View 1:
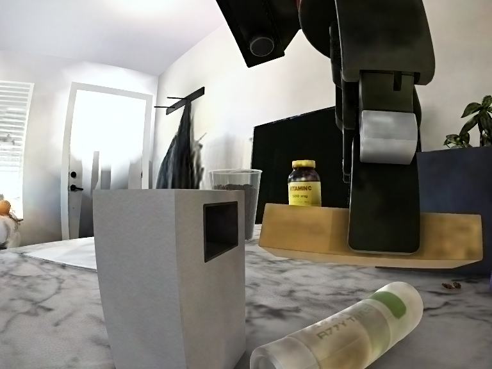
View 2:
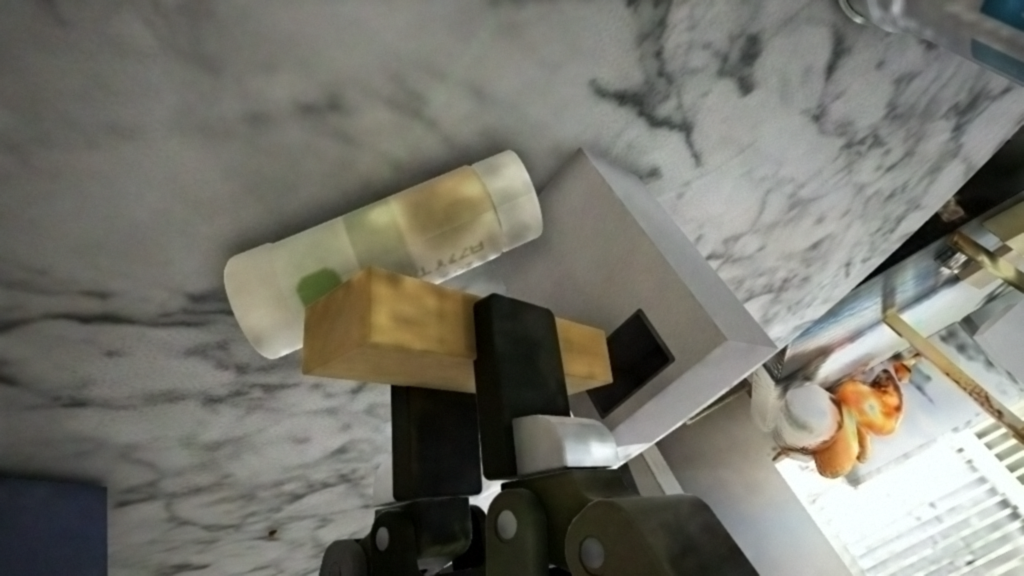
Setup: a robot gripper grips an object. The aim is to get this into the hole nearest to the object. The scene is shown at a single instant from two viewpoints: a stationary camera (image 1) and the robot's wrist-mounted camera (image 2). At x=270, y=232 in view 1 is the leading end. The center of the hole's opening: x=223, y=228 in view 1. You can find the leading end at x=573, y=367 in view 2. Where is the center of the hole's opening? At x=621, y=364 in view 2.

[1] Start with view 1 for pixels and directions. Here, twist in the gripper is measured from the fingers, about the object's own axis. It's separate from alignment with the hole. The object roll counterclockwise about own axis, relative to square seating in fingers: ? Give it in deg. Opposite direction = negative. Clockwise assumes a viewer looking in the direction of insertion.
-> -1.0

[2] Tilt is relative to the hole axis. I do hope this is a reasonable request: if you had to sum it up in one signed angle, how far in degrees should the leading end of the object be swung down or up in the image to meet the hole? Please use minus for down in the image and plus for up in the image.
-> -4.2°

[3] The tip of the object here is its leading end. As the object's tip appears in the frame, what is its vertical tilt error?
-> Tip tilted up

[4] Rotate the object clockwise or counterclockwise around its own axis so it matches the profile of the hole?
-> Counterclockwise

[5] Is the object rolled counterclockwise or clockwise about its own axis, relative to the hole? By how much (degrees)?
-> 21.5° clockwise

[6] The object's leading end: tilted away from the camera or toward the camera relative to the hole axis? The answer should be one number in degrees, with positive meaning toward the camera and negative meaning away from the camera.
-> -1.9

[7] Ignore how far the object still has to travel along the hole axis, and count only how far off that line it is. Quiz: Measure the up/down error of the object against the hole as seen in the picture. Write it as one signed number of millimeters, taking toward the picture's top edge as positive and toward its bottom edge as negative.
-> -0.8 mm

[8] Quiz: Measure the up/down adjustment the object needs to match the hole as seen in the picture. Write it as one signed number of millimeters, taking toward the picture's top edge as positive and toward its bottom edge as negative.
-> +0.8 mm

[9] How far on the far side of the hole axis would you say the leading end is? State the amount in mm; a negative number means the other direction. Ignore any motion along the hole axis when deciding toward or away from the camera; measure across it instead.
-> 4.9

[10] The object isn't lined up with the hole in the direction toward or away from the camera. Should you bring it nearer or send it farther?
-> Nearer

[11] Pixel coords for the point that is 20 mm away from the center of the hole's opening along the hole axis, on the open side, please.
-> x=276, y=230

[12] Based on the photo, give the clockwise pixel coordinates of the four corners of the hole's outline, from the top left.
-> x=205, y=206, x=236, y=203, x=236, y=243, x=206, y=259

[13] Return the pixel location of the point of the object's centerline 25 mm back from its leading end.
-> x=338, y=238

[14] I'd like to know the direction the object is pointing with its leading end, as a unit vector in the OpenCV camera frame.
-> [-0.93, -0.05, 0.37]

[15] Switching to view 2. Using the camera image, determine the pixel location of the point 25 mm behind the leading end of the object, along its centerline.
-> x=512, y=355

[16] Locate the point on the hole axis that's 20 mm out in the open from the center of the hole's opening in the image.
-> x=580, y=361

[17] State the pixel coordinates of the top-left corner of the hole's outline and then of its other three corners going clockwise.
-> x=577, y=368, x=638, y=312, x=670, y=360, x=604, y=414

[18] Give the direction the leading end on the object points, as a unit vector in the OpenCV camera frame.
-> [0.70, 0.21, 0.68]

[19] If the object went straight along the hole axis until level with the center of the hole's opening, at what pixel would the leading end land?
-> x=607, y=369

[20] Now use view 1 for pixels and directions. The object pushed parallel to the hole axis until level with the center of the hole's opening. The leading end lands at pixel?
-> x=228, y=230
